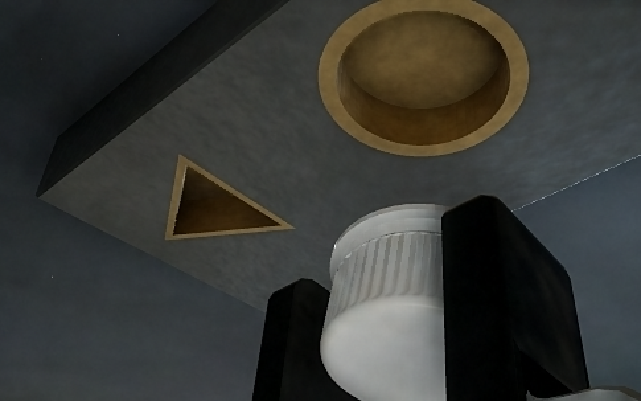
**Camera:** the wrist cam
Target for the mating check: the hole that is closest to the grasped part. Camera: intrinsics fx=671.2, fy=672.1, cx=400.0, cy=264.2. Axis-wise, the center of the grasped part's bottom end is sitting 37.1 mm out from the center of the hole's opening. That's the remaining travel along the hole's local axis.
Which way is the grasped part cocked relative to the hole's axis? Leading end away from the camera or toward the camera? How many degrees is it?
Away, 10°
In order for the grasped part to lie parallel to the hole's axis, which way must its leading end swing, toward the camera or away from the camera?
Toward
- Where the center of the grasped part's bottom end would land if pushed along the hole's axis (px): [421, 92]
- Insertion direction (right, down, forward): [0.00, -0.84, 0.55]
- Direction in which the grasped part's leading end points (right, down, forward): [0.09, -0.73, 0.68]
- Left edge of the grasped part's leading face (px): [332, 268]
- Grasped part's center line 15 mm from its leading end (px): [417, 358]
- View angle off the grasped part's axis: 48°
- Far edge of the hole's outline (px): [424, 145]
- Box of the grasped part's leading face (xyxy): [331, 201, 521, 330]
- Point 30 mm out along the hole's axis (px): [426, 225]
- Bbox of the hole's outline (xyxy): [336, 10, 510, 145]
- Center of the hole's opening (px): [423, 85]
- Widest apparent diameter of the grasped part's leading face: 191 px
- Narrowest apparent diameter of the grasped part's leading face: 128 px
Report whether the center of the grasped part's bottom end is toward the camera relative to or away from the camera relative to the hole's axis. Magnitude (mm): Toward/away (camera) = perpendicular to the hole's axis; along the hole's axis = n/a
Away, 1.6 mm
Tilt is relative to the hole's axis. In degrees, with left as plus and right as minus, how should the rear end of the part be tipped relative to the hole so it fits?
-5°
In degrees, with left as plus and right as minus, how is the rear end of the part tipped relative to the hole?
+5°
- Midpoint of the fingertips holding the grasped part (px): [417, 277]
